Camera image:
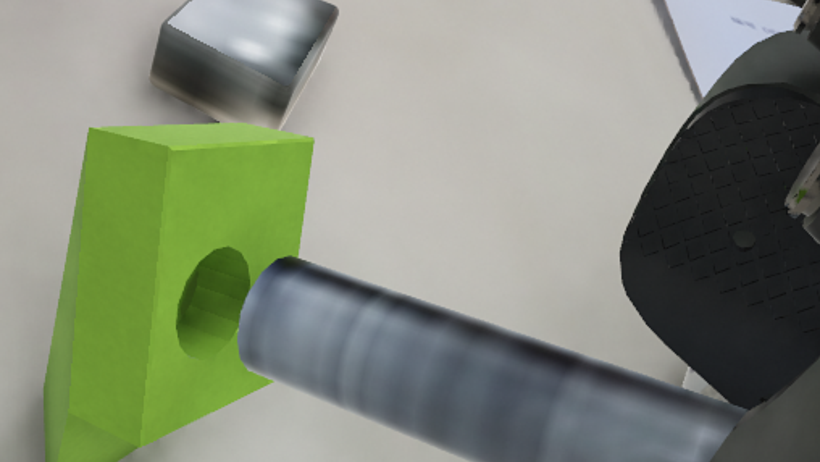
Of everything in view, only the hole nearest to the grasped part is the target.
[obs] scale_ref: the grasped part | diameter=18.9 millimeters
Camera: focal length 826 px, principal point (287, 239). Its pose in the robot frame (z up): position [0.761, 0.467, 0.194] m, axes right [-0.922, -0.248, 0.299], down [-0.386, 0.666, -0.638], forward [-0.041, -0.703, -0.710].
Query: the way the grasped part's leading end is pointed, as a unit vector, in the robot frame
[0.83, -0.33, -0.44]

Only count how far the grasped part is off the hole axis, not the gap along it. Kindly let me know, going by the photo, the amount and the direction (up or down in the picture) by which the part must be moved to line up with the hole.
Down, 2 mm

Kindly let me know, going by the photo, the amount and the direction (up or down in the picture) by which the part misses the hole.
Up, 2 mm

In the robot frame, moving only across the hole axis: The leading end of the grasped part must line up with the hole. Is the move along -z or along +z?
-z

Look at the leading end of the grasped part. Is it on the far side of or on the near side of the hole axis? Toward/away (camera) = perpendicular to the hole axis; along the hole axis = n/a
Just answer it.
near side

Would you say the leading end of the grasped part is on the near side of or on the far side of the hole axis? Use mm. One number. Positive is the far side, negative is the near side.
-3

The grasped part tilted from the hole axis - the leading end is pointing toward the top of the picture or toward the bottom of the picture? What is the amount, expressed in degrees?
up, 1.1 degrees

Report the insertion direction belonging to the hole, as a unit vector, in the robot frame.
[0.83, -0.31, -0.46]

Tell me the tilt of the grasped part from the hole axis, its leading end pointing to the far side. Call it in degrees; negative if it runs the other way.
0.0

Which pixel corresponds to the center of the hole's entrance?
(215, 303)

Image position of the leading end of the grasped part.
(264, 310)

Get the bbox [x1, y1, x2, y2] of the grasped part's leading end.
[230, 256, 295, 364]

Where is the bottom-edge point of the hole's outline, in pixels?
(194, 360)

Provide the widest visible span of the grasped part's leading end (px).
112 px

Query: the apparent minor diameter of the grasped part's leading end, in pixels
56 px

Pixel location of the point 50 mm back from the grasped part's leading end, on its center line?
(582, 429)

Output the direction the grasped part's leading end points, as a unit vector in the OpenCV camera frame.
[-0.82, -0.26, 0.51]

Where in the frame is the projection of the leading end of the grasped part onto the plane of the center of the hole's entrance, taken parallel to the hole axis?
(208, 291)

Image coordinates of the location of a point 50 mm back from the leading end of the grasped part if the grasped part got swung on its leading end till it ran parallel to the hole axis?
(584, 421)
